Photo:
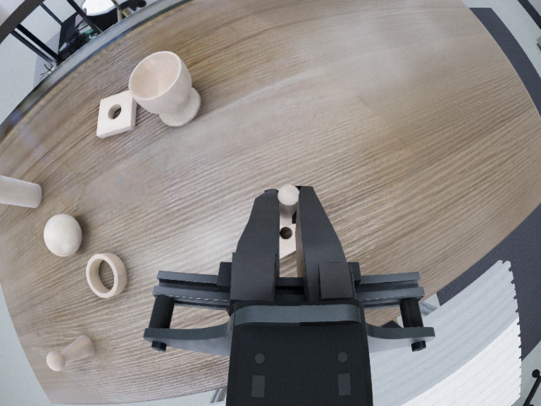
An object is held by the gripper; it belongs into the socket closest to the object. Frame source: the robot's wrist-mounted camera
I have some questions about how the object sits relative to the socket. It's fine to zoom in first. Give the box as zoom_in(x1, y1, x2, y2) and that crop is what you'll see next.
zoom_in(240, 180, 340, 280)
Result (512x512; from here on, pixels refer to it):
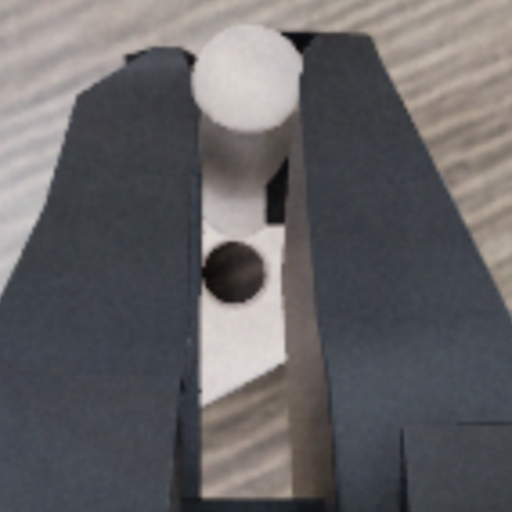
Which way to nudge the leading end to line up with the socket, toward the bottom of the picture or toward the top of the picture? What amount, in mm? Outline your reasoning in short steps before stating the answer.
Leading end at (238, 200), socket at (234, 273)
Gap along the axis ≈ 36.3 mm
Pushed straight in, it lands at (235, 212)
Its miss has a component of 60.8 px toward the top of the picture
Scale that way ≈ 7.04 px/mm
Offset = 60.8 / 7.04 = 8.6 mm
=> 8.6 mm down
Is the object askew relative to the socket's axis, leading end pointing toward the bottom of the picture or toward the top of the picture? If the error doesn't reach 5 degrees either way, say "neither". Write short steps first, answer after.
Leading end at (238, 200)
30 mm back along its center line: (241, 133)
If it were straight, that would be at (241, 185)
The difference has a component of 51.9 px toward the top of the picture
At about 10.84 px/mm, that's 51.9 / 10.84 = 4.8 mm
Its tail end leans asin(4.8 / 30) = 9° that way, so its leading end points toward the bottom of the picture
=> down
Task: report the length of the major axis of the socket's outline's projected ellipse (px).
71
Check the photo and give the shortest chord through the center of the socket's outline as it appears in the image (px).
69
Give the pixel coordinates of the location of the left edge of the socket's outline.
(199, 273)
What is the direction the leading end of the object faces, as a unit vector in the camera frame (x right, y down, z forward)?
[0.05, 0.27, 0.96]
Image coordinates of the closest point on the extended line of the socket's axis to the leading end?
(237, 276)
